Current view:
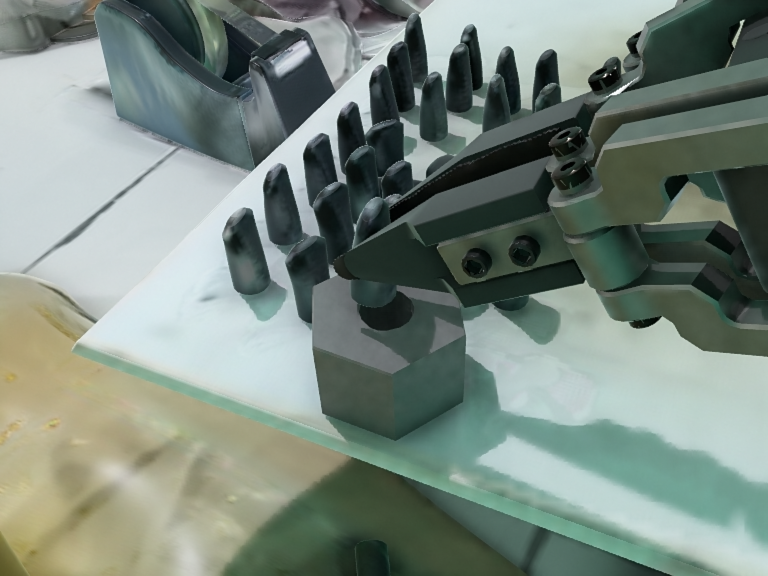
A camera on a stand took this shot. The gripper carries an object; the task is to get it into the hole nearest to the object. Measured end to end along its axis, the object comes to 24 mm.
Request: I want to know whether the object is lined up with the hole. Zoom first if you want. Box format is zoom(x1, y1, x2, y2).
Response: zoom(240, 200, 450, 410)
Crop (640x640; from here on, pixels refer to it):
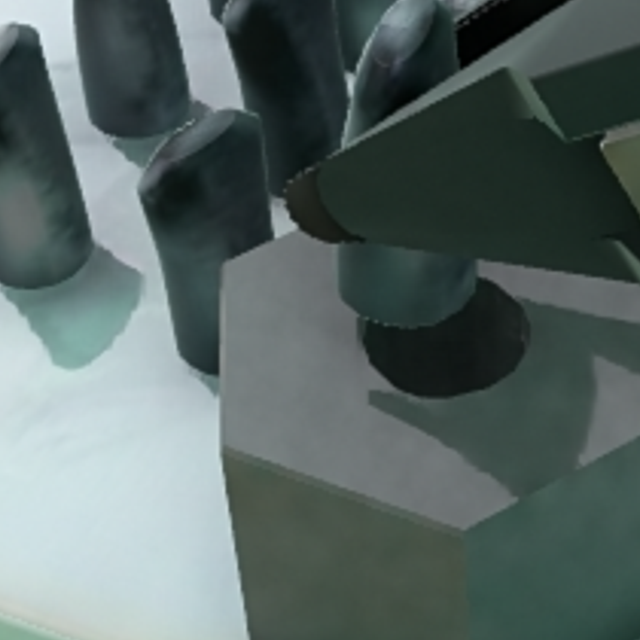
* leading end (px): (406, 283)
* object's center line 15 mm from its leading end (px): (405, 133)
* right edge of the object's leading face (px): (477, 281)
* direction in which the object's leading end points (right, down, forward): [-0.01, 0.75, 0.66]
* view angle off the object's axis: 48°
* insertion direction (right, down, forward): [0.04, 0.73, 0.69]
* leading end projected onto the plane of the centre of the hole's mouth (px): (408, 307)
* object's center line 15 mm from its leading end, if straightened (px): (396, 137)

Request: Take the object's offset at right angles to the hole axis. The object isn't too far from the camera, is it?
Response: Yes, it is.

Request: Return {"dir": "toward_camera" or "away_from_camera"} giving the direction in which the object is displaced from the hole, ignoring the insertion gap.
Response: {"dir": "away_from_camera"}

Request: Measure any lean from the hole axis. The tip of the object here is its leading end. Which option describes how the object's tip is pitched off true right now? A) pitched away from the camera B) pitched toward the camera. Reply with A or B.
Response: B

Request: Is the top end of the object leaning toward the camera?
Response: No

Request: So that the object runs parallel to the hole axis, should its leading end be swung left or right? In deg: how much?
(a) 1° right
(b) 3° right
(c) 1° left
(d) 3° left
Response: b

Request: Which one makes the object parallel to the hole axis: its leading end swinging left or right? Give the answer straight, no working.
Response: right
